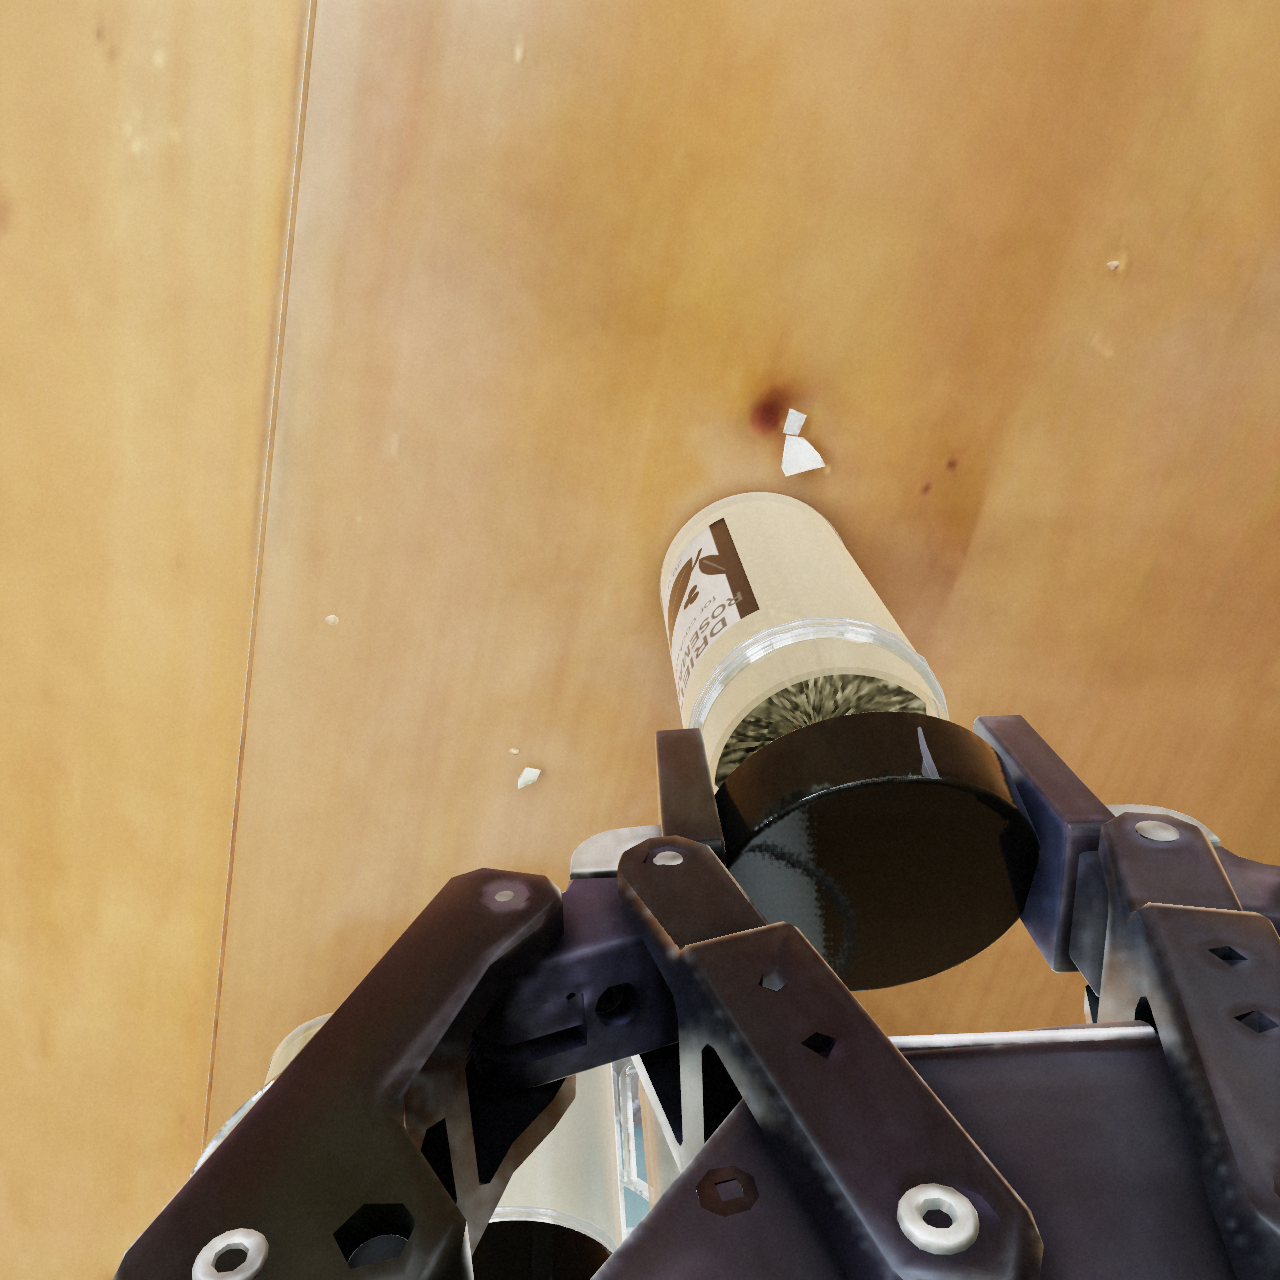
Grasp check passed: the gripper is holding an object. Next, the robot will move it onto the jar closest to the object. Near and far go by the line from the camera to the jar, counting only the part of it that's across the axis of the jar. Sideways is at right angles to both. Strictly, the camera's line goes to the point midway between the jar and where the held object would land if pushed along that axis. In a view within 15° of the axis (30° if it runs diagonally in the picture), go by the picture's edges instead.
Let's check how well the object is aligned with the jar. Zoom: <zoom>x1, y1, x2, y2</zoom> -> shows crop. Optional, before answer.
<zoom>580, 620, 1030, 1070</zoom>
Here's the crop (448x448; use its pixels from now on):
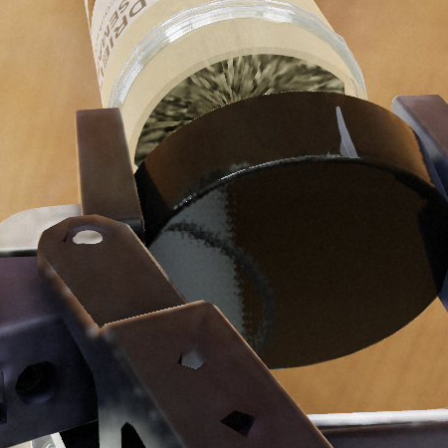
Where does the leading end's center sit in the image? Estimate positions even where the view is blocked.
(275, 205)
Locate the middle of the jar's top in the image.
(253, 162)
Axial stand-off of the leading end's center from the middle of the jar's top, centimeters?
1.18 cm
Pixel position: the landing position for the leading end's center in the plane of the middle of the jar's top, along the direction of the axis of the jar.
(257, 162)
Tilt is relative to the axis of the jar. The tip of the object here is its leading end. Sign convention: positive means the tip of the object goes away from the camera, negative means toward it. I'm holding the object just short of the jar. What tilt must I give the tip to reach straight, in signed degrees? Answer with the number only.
14
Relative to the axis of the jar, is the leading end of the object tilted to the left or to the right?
Right
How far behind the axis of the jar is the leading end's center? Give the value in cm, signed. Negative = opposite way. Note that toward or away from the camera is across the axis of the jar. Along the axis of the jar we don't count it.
0.03
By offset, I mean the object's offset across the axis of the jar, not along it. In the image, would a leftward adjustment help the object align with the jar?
Yes
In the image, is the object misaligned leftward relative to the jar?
No
